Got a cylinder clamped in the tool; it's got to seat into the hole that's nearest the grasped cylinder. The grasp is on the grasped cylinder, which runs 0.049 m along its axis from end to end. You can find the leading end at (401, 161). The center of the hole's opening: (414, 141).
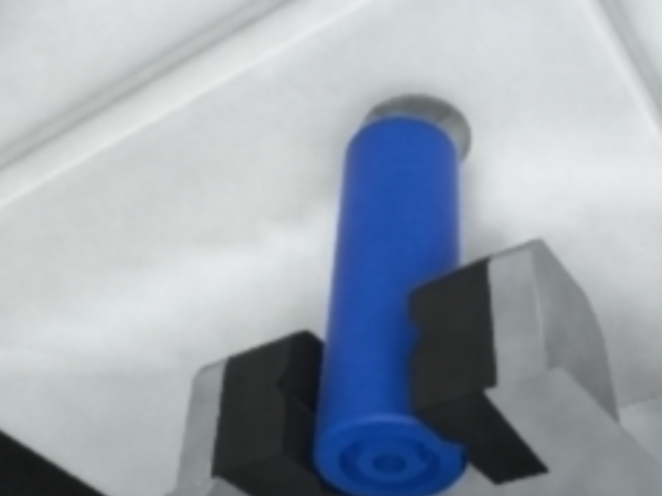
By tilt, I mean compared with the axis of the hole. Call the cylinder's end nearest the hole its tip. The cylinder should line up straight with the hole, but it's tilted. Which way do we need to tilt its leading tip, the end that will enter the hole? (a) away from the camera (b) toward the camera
b
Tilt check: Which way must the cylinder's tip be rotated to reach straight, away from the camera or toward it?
The tip must be rotated 2° toward the camera.
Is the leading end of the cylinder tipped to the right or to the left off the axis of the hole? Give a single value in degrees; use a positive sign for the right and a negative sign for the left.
1
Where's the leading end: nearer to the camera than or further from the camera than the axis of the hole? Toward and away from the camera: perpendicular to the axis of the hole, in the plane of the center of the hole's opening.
nearer
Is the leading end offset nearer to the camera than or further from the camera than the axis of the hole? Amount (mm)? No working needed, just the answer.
nearer, 4.1 mm
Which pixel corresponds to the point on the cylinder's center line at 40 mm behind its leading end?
(392, 392)
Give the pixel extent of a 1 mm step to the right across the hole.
6.7
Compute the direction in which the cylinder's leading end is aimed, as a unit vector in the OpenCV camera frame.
[0.06, -0.71, 0.70]
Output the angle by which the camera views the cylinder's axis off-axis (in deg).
40 degrees
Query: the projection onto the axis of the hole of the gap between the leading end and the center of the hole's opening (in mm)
9.3 mm
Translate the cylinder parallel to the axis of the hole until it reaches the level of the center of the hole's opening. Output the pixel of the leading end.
(402, 119)
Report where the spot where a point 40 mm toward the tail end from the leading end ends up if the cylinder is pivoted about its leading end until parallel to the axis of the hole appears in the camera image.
(396, 398)
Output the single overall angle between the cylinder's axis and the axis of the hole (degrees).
2 degrees
